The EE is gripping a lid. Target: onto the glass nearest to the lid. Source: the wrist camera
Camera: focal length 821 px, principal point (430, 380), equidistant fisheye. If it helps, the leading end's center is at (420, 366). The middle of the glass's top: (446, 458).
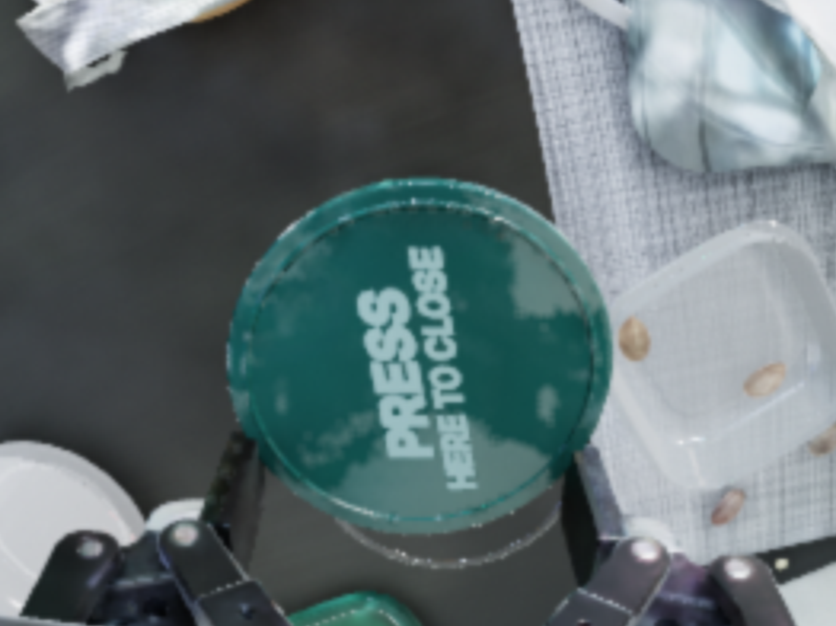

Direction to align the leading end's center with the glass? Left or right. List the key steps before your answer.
Leading end at (420, 366), glass at (446, 458)
Gap along the axis ≈ 8.7 mm
Pushed straight on, it lands at (420, 351)
Its miss has a component of 25.6 px left
Scale that way ≈ 4.05 px/mm
Offset = 25.6 / 4.05 = 6.3 mm
Answer: right
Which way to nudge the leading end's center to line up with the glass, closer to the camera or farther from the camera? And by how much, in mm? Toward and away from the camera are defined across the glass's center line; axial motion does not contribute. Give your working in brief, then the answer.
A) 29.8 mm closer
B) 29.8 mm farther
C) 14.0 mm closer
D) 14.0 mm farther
Leading end at (420, 366), glass at (446, 458)
Gap along the axis ≈ 8.7 mm
Pushed straight on, it lands at (420, 351)
Its miss has a component of 107.2 px closer to the camera
Scale that way ≈ 3.6 px/mm
Offset = 107.2 / 3.6 = 29.8 mm
Answer: B
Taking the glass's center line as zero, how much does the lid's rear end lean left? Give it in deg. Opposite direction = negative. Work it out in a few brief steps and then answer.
Leading end at (420, 366)
10 mm back along its center line: (419, 386)
If it were straight, that would be at (419, 385)
The difference has a component of 0.5 px right
At about 4.57 px/mm, that's 0.5 / 4.57 = 0.1 mm
Its rear end leans asin(0.1 / 10) = 1° that way, so its leading end points left
Answer: -1
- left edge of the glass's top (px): (306, 458)
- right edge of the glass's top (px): (586, 456)
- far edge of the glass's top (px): (446, 569)
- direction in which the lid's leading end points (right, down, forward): [-0.01, -0.44, 0.90]
